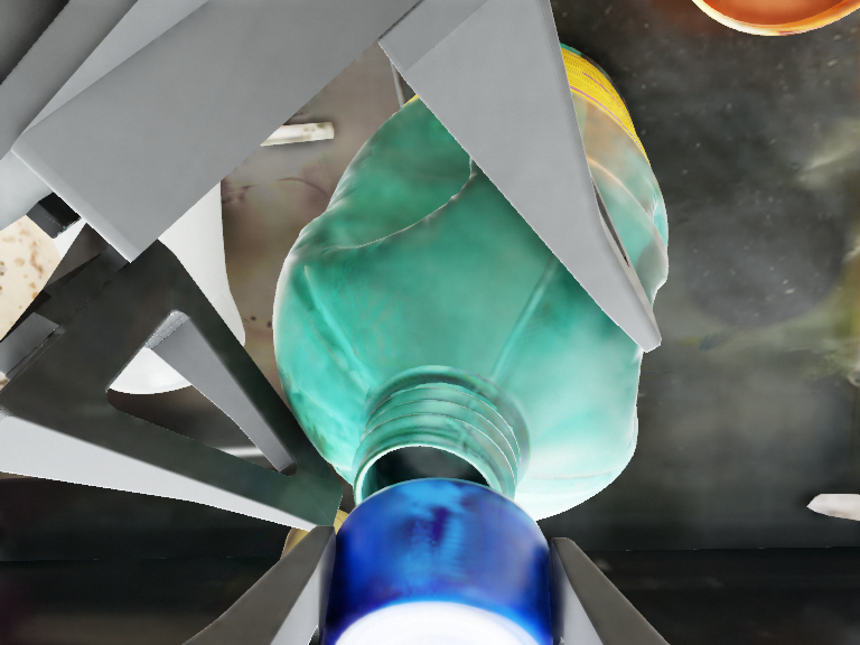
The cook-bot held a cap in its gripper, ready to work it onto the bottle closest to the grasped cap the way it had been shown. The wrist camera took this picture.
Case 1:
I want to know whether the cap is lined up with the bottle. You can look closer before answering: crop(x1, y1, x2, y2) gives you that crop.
crop(190, 265, 570, 645)
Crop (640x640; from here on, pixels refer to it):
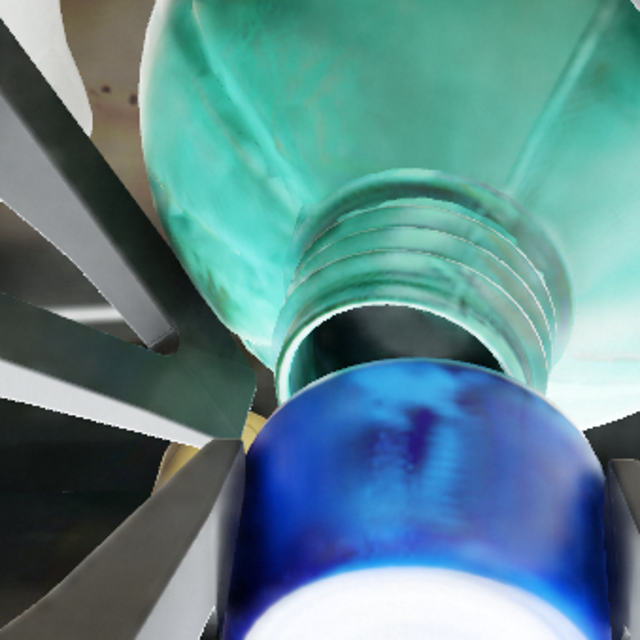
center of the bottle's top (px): [398, 403]
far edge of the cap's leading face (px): [391, 608]
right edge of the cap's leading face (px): [599, 519]
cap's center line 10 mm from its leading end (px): [419, 580]
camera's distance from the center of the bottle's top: 13.1 cm
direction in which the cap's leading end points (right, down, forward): [0.04, -0.50, 0.87]
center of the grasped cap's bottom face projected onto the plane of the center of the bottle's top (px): [440, 409]
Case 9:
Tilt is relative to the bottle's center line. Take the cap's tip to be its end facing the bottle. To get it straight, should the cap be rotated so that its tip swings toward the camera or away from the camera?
Away from the camera
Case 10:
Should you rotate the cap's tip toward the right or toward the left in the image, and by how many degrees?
Toward the right, 8°
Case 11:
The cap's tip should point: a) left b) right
b
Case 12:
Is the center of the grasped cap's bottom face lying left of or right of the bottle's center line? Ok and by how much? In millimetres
4.4 mm right
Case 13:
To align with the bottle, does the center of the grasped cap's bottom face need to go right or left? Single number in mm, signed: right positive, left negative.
-4.4
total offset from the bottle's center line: 4.5 mm
